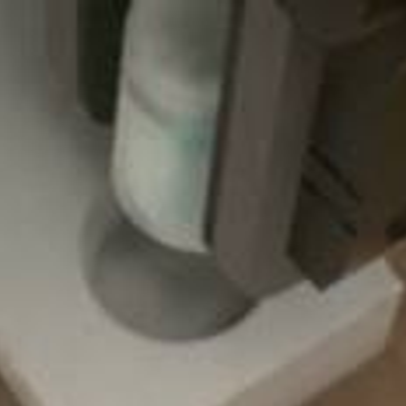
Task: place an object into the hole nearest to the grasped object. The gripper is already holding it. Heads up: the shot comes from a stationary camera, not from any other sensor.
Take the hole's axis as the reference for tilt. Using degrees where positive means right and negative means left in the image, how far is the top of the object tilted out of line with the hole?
3°
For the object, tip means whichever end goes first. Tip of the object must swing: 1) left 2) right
2
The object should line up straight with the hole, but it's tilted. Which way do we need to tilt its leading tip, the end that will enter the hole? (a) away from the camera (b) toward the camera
a
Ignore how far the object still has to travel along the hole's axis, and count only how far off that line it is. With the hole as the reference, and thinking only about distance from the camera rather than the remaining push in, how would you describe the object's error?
Further from the camera than the target
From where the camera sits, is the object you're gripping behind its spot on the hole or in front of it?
Behind
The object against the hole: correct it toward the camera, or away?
toward the camera
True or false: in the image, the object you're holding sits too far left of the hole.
False
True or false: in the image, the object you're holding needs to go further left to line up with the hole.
True
